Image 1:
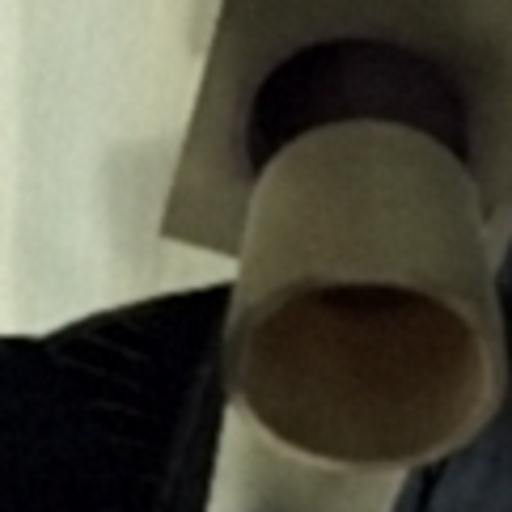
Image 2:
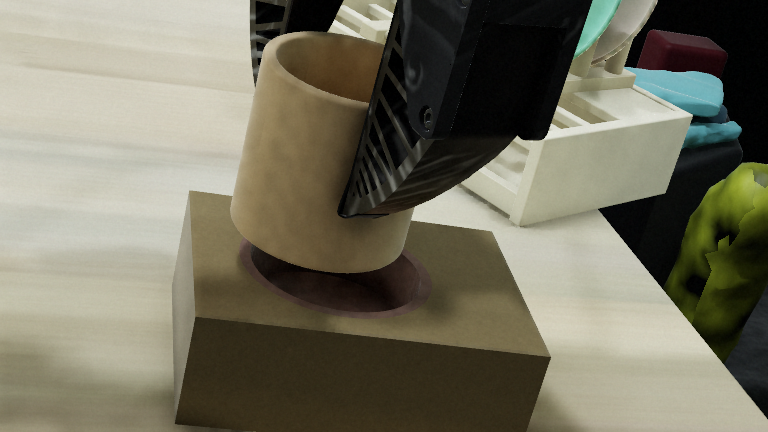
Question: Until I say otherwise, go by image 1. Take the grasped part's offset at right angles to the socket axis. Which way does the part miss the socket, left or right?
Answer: right

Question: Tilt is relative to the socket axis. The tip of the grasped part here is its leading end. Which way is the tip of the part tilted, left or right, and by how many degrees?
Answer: Left, 2 degrees

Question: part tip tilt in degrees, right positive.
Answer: -2

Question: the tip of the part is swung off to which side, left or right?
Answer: left

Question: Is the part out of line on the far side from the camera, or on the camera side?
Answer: On the far side from the camera, 12.4 mm.
